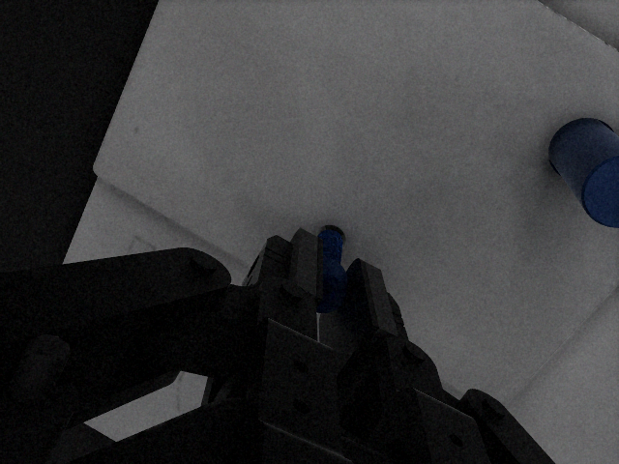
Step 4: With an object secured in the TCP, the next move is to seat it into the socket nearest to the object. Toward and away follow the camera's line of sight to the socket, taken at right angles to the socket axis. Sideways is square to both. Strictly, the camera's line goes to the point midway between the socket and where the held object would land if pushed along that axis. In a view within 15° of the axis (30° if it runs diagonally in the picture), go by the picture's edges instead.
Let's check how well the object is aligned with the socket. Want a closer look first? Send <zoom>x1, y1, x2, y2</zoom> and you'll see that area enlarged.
<zoom>270, 200, 380, 310</zoom>
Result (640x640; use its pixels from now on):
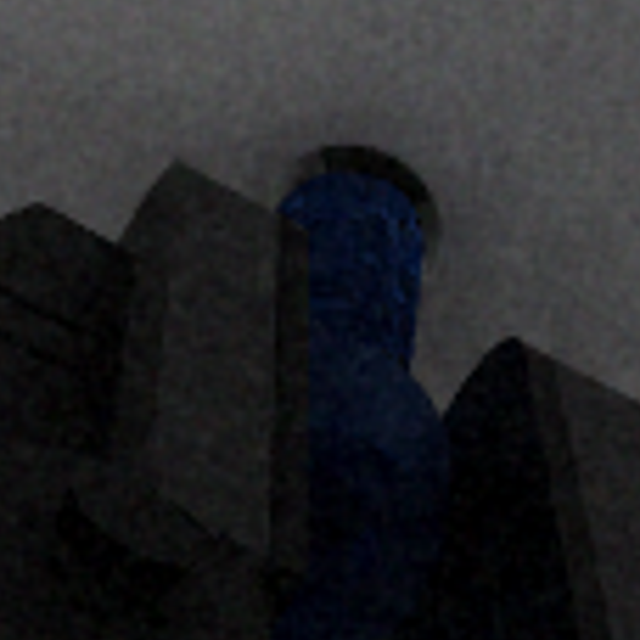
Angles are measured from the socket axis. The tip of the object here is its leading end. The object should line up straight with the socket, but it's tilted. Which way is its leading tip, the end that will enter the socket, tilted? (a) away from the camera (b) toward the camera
b
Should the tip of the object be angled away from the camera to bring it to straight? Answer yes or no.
yes
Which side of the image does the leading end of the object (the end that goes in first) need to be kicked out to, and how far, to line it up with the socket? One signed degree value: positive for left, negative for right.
-7°
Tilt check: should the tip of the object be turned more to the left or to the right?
right
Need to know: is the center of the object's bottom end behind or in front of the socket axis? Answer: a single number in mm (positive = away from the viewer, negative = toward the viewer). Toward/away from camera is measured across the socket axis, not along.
0
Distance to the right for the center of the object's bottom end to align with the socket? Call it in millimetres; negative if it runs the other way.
0
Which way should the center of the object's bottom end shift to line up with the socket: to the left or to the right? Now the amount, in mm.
0 mm
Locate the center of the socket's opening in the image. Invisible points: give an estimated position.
(352, 228)
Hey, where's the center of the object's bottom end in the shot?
(346, 240)
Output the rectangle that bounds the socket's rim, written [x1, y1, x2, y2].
[266, 147, 437, 307]
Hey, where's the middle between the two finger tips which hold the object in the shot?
(296, 510)
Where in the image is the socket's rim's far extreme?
(321, 300)
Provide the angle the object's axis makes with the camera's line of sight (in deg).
29 degrees
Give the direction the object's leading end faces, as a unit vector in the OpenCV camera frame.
[0.10, -0.46, 0.88]
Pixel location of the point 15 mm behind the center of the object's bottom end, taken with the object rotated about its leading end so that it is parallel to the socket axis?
(295, 360)
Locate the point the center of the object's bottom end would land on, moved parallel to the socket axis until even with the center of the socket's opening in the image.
(351, 229)
